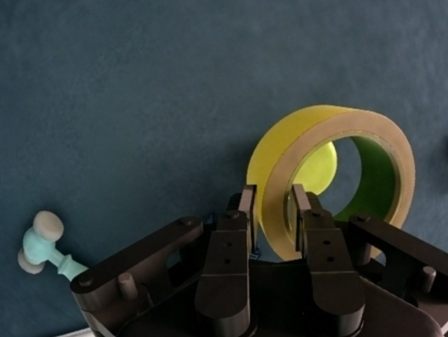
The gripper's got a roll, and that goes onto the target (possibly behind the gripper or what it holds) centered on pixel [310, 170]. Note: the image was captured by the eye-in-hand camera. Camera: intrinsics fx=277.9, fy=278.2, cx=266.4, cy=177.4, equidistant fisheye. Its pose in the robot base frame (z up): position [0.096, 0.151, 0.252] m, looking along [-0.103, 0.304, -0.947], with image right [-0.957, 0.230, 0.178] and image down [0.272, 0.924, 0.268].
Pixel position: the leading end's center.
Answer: (317, 176)
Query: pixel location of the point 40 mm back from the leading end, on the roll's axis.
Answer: (342, 195)
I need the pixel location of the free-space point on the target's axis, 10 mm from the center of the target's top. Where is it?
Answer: (315, 174)
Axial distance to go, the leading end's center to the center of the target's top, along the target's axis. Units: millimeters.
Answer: 3.5 mm
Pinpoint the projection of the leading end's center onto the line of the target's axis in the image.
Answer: (312, 171)
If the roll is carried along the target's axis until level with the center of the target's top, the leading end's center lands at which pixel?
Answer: (315, 174)
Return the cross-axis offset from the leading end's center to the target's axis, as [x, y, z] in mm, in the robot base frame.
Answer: [3.4, -4.2, 0.0]
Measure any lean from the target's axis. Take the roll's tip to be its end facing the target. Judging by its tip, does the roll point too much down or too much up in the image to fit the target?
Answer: up
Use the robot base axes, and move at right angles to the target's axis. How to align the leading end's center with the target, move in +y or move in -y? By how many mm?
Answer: -y, 4.2 mm
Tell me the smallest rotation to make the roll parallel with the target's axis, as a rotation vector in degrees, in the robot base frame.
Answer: [2, 2, 0]
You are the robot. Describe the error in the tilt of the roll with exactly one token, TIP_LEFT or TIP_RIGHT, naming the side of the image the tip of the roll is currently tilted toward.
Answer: TIP_LEFT
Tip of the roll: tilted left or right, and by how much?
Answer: Left by 3°
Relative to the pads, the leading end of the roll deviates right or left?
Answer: Left
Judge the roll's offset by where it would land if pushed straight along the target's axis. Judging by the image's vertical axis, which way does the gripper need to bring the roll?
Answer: Up
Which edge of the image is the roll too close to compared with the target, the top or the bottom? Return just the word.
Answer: bottom
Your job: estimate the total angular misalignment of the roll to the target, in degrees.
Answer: 3°
